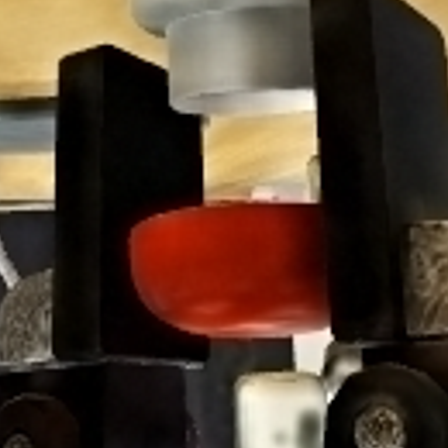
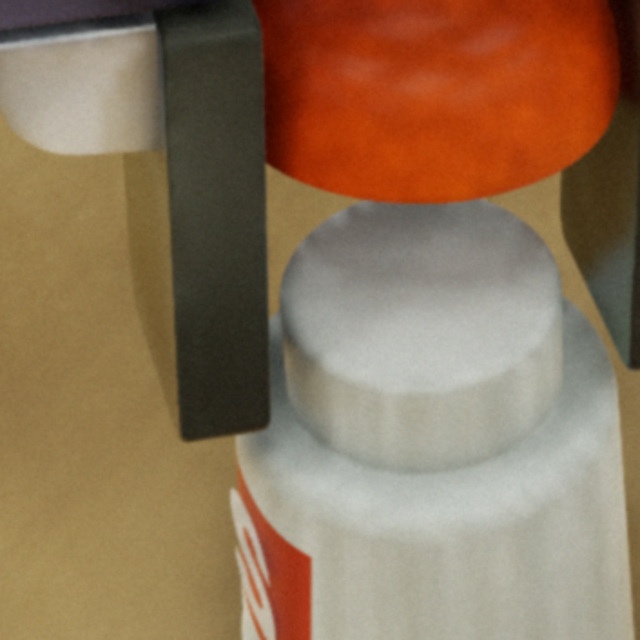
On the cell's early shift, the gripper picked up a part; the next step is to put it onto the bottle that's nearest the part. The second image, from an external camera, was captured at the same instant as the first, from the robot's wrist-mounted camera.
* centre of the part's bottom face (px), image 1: [258, 227]
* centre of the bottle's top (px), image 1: [258, 104]
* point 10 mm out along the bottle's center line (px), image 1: [263, 186]
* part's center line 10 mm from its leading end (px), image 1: [261, 315]
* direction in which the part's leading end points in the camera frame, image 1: [-0.04, -0.94, 0.34]
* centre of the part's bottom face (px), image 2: [420, 95]
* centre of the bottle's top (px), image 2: [419, 283]
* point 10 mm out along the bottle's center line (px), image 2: [414, 189]
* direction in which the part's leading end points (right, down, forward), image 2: [0.01, 0.74, 0.67]
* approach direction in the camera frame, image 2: [0.05, 0.62, 0.78]
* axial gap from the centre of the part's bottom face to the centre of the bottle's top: 15.0 mm
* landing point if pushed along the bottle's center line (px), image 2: [427, 239]
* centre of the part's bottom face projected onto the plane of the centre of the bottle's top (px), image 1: [251, 99]

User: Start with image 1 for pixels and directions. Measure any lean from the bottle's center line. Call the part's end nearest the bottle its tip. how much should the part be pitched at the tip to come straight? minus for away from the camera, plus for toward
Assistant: +10°

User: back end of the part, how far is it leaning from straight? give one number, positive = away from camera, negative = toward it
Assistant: -10°

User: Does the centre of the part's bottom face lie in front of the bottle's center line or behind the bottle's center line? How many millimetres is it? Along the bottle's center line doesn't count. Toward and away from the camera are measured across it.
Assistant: in front, 4.8 mm

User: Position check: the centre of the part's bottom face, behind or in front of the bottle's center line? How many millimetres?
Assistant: in front, 4.8 mm

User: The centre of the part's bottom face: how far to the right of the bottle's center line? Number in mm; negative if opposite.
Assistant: -0.8

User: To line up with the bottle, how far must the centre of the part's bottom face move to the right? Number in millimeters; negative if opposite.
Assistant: +0.8
